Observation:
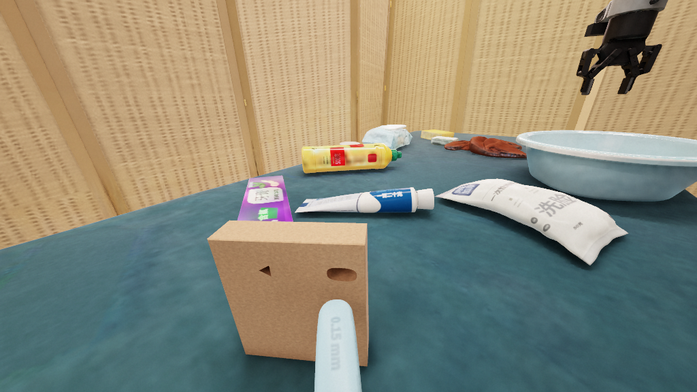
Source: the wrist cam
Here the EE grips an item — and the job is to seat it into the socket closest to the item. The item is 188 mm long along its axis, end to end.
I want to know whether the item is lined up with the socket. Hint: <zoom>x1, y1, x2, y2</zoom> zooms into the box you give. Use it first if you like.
<zoom>270, 212, 450, 392</zoom>
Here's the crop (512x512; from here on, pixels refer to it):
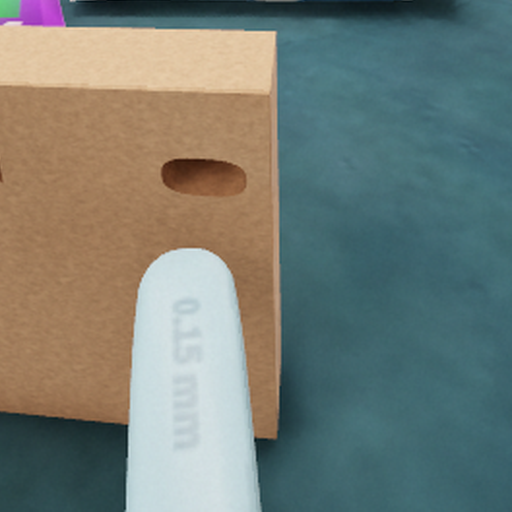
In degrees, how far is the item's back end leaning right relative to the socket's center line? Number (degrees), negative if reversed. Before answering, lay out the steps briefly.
Leading end at (186, 251)
30 mm back along its center line: (186, 458)
If it were straight, that would be at (143, 452)
The difference has a component of 43.5 px right
At about 8.35 px/mm, that's 43.5 / 8.35 = 5.2 mm
Its back end leans asin(5.2 / 30) = 10° that way, so its leading end points left
=> 10
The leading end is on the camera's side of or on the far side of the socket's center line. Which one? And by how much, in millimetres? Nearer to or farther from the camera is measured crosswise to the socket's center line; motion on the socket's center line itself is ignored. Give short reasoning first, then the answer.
Leading end at (186, 251), socket at (203, 177)
Gap along the axis ≈ 16.2 mm
Pushed straight in, it lands at (201, 180)
Its miss has a component of 2.8 px away from the camera
Scale that way ≈ 4.21 px/mm
Offset = 2.8 / 4.21 = 0.7 mm
=> far side, 0.7 mm
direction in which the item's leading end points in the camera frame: [-0.05, -0.42, 0.91]
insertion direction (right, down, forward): [0.12, -0.39, 0.91]
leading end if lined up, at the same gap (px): (188, 248)
